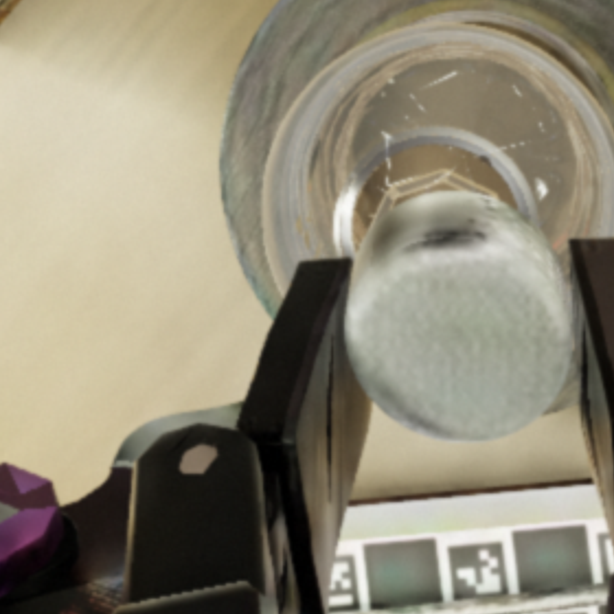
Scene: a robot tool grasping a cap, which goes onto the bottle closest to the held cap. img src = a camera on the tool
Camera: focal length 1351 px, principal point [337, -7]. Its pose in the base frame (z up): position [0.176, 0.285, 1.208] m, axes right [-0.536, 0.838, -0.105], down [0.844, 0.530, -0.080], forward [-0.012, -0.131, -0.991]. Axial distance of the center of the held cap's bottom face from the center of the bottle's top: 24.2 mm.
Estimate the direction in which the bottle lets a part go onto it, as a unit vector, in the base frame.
[0.00, 0.00, -1.00]
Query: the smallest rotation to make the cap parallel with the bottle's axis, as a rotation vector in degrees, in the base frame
[10, -18, 0]
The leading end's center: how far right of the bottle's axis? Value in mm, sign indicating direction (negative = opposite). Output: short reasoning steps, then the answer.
Leading end at [458, 292], bottle at [440, 249]
Gap along the axis ≈ 24.2 mm
Pushed straight on, it lands at [461, 268]
Its miss has a component of 21.0 px right
Scale that way ≈ 7.31 px/mm
Offset = 21.0 / 7.31 = 2.9 mm
Final answer: 2.9
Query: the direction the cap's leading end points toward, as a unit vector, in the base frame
[-0.30, -0.17, -0.94]
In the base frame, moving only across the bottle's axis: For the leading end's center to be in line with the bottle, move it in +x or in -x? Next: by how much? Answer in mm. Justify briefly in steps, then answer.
Move right ≈ -2.9 mm, along [-0.54, 0.84, 0.00]
Move down in the image ≈ -2.5 mm, along [0.84, 0.54, 0.00]
x: -2.9 × -0.54 + -2.5 × 0.84 = -0.5 mm
Final answer: -x, 0.5 mm
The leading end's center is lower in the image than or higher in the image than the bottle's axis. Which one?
Lower
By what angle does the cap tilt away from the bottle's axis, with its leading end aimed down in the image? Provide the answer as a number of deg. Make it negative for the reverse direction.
-20
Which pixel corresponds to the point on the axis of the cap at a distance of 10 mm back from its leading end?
[455, 335]
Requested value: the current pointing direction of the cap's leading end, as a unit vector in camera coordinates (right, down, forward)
[0.12, -0.27, 0.96]
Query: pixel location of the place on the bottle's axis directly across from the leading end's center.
[434, 271]
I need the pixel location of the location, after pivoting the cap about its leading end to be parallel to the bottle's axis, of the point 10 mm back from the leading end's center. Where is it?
[457, 305]
